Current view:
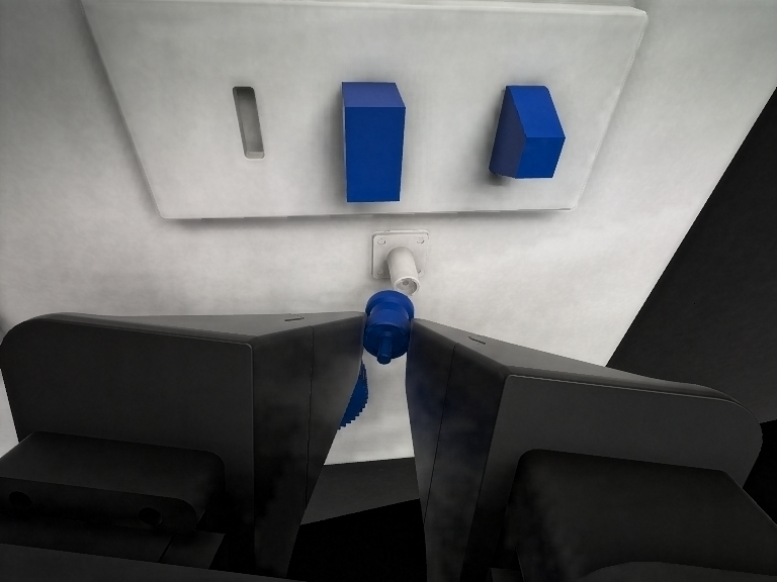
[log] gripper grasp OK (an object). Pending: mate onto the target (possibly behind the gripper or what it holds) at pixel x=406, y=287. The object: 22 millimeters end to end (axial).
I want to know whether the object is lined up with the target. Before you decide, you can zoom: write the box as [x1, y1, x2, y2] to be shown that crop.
[310, 240, 470, 400]
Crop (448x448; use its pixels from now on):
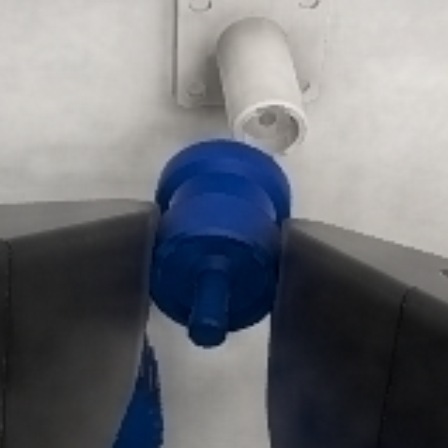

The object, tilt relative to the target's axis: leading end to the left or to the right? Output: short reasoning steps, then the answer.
Leading end at [224, 193]
20 mm back along its center line: [208, 323]
If it were straight, that would be at [249, 344]
The difference has a component of 35.8 px to the left
At about 10.82 px/mm, that's 35.8 / 10.82 = 3.3 mm
Its tail end leans asin(3.3 / 20) = 9° that way, so its leading end points to the right
Answer: Right

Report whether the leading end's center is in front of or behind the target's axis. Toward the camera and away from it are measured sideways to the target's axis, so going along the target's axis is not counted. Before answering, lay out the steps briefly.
Leading end at [224, 193], target at [270, 132]
Gap along the axis ≈ 5.0 mm
Pushed straight on, it lands at [218, 160]
Its miss has a component of 17.9 px away from the viewer
Scale that way ≈ 6.82 px/mm
Offset = 17.9 / 6.82 = 2.6 mm
Answer: Behind

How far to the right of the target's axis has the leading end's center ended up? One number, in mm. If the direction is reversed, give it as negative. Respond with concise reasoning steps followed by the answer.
Leading end at [224, 193], target at [270, 132]
Gap along the axis ≈ 5.0 mm
Pushed straight on, it lands at [218, 160]
Its miss has a component of 55.9 px to the left
Scale that way ≈ 9.27 px/mm
Offset = 55.9 / 9.27 = 6.0 mm
Answer: -6.0

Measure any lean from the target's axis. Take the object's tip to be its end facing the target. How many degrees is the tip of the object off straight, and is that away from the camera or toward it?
10°, away from the camera

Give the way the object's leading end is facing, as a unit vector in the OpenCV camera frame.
[0.08, -0.56, 0.83]

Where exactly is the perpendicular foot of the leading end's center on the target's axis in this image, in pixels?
[277, 164]
